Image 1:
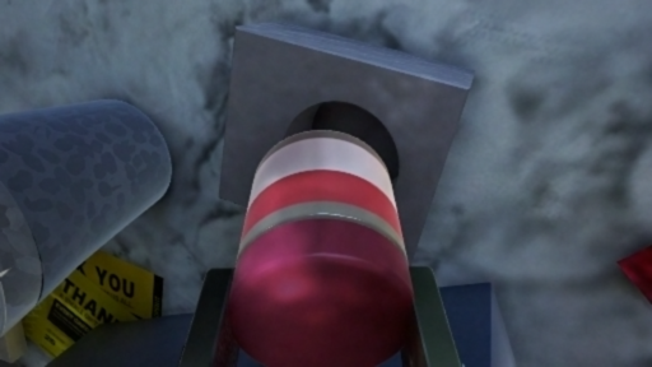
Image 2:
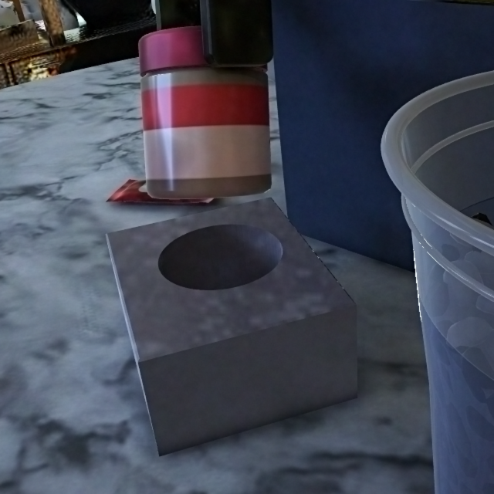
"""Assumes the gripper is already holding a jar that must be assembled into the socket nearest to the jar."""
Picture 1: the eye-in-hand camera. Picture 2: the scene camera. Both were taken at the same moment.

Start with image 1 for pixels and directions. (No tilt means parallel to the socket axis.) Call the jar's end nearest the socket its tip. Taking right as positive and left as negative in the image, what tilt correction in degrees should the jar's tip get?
19°
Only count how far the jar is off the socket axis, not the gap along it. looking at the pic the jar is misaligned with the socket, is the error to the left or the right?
to the right
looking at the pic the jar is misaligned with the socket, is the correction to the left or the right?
to the left
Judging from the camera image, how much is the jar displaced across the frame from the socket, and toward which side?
2.2 mm toward the right
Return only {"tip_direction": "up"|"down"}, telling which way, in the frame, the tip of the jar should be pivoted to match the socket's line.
{"tip_direction": "down"}
